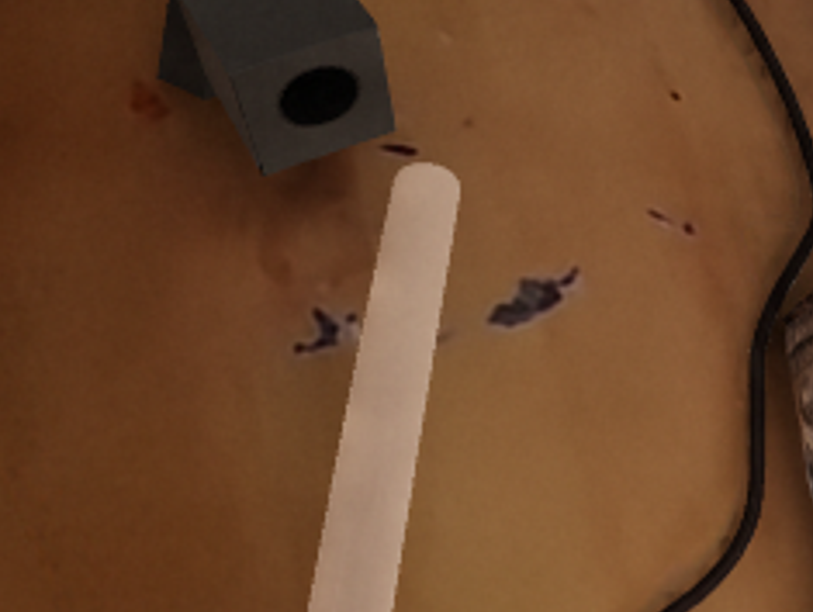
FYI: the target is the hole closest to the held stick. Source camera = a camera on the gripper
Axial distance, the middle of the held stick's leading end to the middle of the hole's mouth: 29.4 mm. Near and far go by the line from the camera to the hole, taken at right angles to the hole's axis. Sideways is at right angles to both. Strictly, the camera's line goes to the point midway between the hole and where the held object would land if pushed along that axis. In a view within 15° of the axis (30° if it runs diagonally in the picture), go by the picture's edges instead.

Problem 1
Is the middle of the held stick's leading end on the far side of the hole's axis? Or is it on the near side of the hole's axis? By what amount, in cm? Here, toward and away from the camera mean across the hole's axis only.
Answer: far side, 0.4 cm
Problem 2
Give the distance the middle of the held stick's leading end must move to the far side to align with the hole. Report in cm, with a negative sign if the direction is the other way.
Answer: -0.4
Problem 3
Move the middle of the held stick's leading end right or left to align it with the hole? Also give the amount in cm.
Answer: left, 0.7 cm
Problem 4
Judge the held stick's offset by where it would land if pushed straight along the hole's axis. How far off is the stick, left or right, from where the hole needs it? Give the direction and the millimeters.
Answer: 7 mm right
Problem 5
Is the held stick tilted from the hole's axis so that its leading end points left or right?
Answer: right
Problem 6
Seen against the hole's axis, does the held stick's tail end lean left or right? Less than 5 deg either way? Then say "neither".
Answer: left
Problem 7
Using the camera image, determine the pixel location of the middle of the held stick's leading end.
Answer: (427, 185)
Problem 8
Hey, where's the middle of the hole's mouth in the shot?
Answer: (319, 96)
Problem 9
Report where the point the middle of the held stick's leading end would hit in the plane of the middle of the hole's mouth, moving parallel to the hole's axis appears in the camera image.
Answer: (362, 88)
